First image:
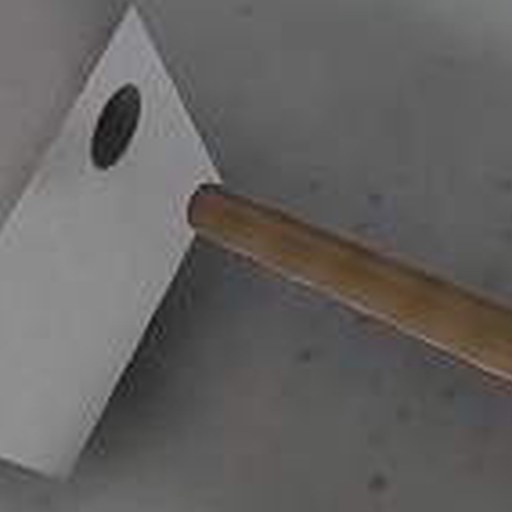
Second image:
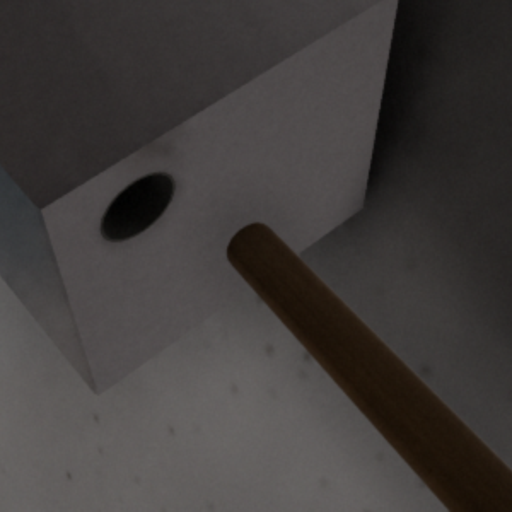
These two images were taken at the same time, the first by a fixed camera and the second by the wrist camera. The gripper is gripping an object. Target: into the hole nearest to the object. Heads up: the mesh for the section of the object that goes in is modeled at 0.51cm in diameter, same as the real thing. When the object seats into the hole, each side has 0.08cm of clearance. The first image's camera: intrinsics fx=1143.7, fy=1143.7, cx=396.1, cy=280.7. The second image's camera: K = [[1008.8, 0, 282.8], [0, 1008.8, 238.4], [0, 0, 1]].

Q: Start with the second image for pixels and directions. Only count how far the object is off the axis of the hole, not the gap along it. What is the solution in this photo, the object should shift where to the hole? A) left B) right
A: A

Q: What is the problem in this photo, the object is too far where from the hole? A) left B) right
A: B

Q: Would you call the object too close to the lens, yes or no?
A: No

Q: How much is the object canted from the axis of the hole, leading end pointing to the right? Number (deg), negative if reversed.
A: +1

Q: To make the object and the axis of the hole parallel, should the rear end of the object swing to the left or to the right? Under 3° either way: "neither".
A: neither

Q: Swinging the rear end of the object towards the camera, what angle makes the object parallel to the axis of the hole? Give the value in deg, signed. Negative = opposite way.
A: +1
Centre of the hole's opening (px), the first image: [116, 127]
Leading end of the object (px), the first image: [194, 201]
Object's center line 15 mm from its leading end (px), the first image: [363, 276]
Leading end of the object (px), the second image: [241, 236]
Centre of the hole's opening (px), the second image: [138, 207]
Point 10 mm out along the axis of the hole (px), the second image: [217, 293]
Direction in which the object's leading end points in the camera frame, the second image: [-0.64, -0.67, 0.38]
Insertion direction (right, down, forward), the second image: [-0.64, -0.66, 0.39]
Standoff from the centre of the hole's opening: 6.4 mm
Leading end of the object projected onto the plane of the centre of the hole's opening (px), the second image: [192, 185]
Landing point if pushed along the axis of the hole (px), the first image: [124, 172]
